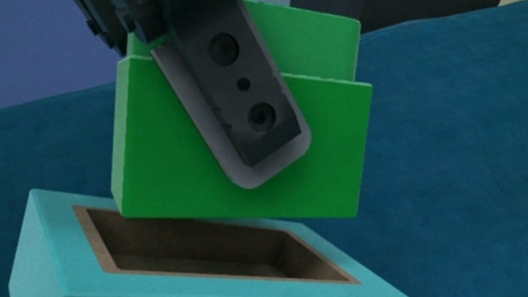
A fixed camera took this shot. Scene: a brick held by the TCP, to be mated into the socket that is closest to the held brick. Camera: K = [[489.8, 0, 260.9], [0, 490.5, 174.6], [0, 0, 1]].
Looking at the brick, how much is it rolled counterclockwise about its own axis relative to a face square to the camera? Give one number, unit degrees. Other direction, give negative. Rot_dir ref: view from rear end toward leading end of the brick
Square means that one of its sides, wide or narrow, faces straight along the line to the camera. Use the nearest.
19
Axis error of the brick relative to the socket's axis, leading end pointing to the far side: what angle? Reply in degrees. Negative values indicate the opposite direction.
-2
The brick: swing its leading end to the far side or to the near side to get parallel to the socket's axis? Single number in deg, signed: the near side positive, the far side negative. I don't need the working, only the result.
-2
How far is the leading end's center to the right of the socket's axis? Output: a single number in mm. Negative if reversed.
-0.8
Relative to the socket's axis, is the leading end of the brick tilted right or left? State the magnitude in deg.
12° right
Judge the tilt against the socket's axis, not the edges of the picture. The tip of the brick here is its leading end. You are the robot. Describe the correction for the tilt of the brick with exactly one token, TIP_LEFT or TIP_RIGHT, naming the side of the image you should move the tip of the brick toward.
TIP_LEFT
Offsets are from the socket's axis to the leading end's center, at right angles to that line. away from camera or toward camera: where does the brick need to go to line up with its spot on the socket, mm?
toward camera, 5.3 mm
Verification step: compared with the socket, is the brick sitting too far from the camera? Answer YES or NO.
YES
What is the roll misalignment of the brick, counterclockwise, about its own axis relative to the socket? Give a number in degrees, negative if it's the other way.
-10
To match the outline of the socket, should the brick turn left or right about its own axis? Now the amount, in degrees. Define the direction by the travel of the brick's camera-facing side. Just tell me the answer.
10° right
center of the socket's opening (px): (221, 245)
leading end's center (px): (231, 204)
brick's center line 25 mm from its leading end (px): (239, 113)
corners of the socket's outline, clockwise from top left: (85, 208), (285, 231), (351, 281), (118, 269)
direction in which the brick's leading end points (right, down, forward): [-0.09, 0.99, 0.14]
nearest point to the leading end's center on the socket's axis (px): (232, 209)
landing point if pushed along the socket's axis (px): (221, 239)
